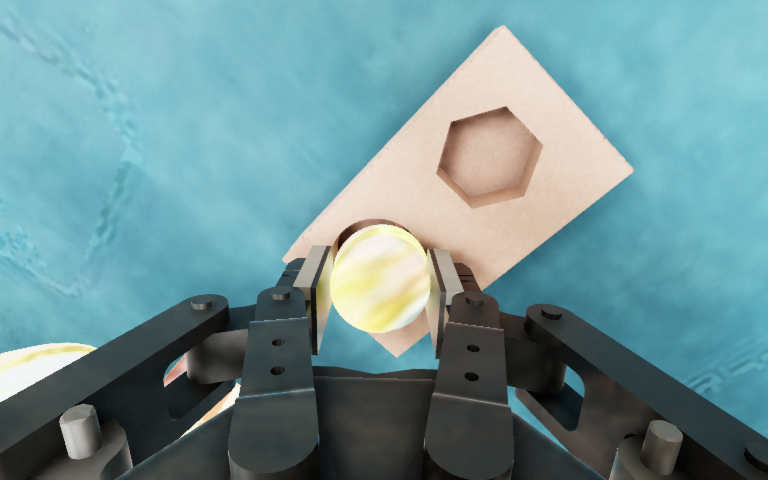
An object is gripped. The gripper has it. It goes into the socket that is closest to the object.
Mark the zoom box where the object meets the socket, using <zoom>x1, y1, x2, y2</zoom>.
<zoom>290, 210, 460, 380</zoom>
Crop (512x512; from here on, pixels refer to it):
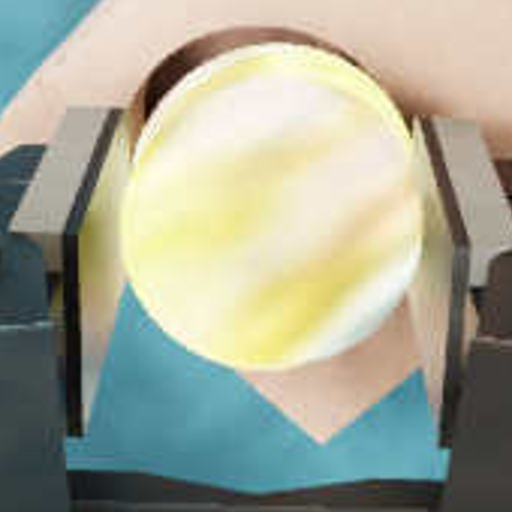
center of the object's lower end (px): (272, 181)
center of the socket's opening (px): (260, 160)
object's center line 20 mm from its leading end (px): (268, 224)
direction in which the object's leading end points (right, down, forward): [0.01, -0.17, 0.99]
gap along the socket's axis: 3.9 mm
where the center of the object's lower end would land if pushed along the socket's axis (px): (276, 167)
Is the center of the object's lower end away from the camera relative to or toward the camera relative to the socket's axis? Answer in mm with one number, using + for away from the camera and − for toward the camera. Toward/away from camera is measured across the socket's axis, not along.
0.2
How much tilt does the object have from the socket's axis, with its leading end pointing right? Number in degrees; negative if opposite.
-3
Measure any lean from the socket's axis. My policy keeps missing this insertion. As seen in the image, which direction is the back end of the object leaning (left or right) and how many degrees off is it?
Right, 3 degrees
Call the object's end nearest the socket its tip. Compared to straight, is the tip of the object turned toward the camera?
No
